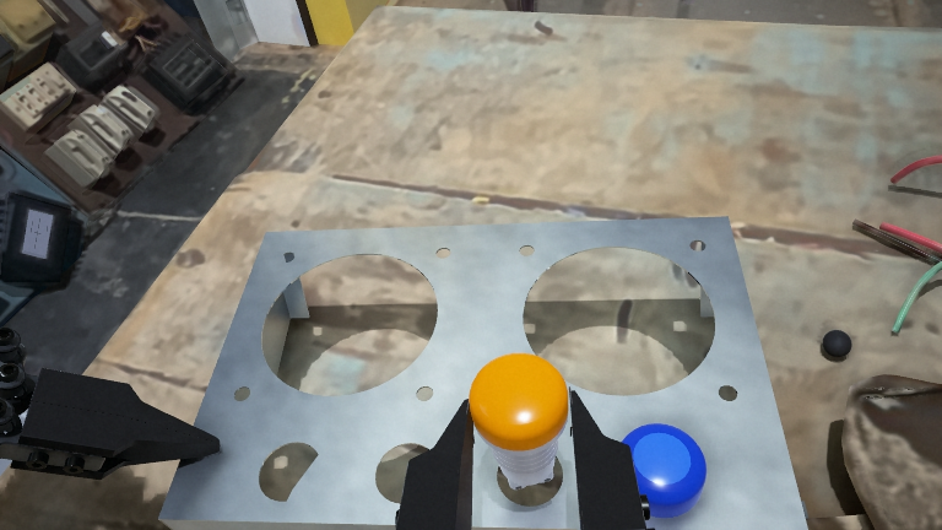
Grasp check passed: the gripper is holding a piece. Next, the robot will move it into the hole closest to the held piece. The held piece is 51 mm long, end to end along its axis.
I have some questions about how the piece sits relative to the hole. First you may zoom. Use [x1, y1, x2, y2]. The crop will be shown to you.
[420, 330, 620, 530]
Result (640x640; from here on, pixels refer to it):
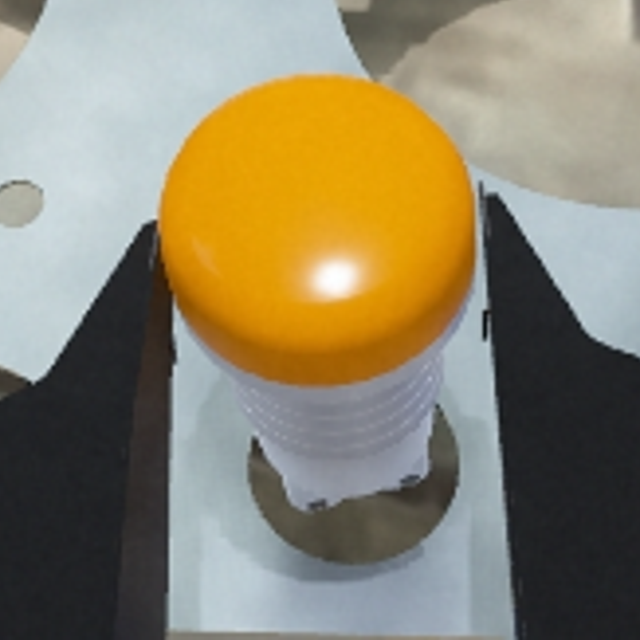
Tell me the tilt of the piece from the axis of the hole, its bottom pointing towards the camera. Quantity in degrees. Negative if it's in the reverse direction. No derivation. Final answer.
0
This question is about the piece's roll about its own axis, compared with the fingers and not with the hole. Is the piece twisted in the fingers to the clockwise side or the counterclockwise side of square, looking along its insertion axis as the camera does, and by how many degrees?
the counterclockwise side, 13 degrees
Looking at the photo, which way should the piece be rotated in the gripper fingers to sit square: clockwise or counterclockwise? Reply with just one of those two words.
clockwise
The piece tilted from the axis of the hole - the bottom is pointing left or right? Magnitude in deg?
0°
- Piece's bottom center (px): (348, 451)
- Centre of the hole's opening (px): (352, 461)
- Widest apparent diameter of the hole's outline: 213 px
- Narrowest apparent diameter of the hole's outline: 199 px
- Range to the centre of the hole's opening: 23.7 cm
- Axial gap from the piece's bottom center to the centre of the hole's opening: 2.6 mm
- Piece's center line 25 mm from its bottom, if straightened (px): (333, 329)
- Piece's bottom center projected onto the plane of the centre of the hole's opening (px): (350, 463)
